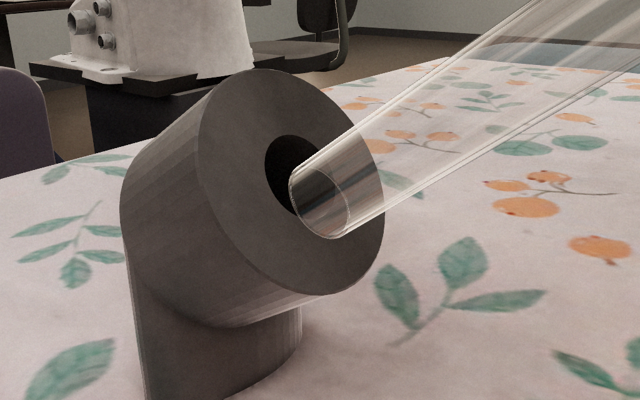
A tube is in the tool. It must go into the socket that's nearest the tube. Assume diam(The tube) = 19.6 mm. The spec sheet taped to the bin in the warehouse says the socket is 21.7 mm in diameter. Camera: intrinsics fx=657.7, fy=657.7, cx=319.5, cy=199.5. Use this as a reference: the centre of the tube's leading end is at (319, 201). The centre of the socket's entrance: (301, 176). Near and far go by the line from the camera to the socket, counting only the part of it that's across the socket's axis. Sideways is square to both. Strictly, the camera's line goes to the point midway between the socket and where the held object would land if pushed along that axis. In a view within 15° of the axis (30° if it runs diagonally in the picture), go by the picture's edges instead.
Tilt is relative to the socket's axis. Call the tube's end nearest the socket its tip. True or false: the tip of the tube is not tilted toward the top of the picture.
True
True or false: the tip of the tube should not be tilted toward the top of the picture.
False
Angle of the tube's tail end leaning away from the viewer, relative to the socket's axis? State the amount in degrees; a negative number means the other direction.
+5
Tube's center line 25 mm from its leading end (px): (396, 151)
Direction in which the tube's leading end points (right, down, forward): [-0.66, 0.43, 0.62]
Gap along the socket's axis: 1.6 mm
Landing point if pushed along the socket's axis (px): (315, 203)
